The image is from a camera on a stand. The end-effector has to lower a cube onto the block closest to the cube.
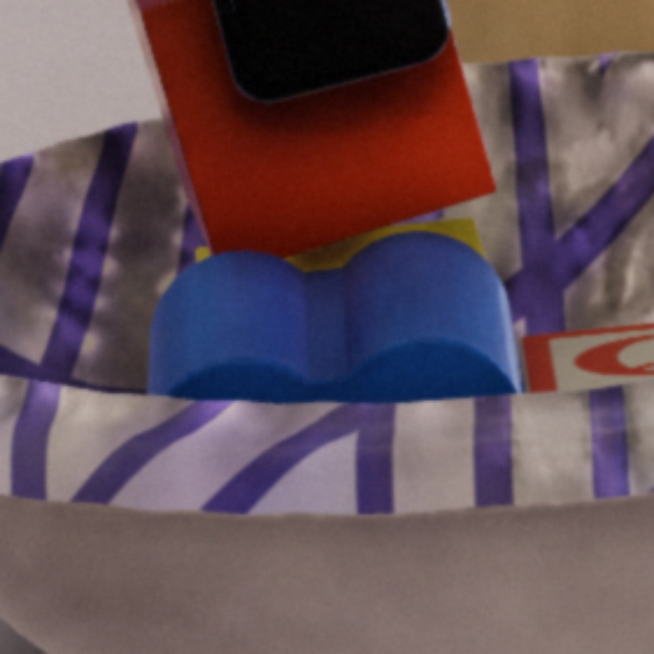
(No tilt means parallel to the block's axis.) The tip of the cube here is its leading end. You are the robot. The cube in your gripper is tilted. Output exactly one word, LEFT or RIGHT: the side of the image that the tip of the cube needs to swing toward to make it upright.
LEFT

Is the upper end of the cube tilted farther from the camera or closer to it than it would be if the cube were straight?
closer

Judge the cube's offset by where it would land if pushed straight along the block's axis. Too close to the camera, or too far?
Too far.
